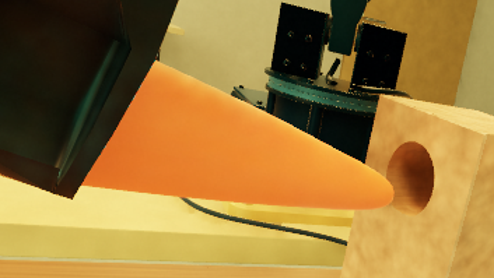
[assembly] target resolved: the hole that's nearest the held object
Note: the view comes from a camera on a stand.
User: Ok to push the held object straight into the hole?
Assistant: No. Tilt the held object's tail end 11.5° toward the bottom of the picture and 8.6° toward the viewer, pivoting on its leading end. Move the held object 4.4 mm toward the top of the picture and 3.4 mm away from the viewer. Then guide it straight in.

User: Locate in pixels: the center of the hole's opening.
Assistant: (408, 179)

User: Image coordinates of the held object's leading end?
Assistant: (391, 196)

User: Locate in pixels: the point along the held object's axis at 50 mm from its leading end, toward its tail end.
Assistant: (171, 138)

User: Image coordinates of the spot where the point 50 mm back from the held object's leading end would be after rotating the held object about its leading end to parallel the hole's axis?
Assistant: (175, 191)

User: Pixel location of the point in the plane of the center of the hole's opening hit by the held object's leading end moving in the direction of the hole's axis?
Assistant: (417, 197)

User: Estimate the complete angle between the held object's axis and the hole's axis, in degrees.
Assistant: 14.4°
